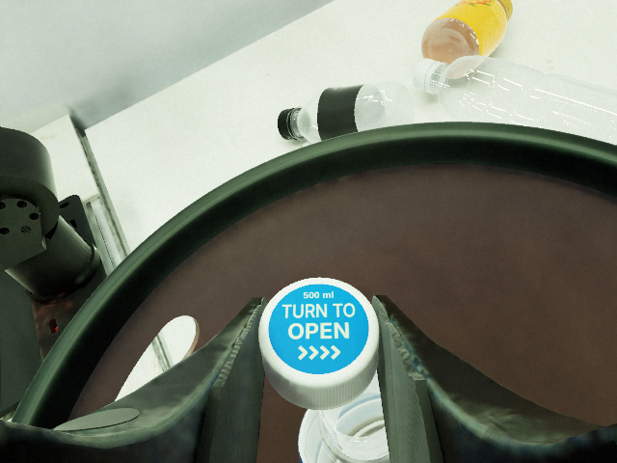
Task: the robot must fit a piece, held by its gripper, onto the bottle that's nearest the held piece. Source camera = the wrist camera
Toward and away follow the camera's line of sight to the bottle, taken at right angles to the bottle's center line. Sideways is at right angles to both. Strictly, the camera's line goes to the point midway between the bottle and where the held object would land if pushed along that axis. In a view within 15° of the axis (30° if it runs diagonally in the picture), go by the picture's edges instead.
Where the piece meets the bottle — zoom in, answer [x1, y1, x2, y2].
[210, 233, 440, 463]
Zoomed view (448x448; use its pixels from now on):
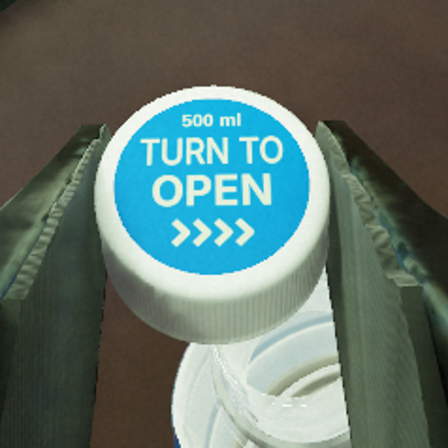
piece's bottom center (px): (214, 233)
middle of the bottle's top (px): (289, 321)
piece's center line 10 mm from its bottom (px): (212, 199)
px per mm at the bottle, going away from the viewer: 6.6
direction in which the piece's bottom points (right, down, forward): [0.05, 0.62, 0.78]
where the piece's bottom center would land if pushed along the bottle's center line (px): (244, 291)
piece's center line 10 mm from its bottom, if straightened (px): (198, 200)
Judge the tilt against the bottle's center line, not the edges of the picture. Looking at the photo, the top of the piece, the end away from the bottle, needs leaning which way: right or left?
left
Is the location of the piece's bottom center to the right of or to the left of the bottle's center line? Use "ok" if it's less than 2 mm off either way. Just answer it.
left
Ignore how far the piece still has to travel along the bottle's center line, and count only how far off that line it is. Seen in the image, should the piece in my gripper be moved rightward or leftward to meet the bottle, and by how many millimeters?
Rightward, 4.2 mm
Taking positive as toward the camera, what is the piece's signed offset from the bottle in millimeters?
-7.5 mm
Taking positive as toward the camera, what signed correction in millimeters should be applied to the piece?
+7.5 mm
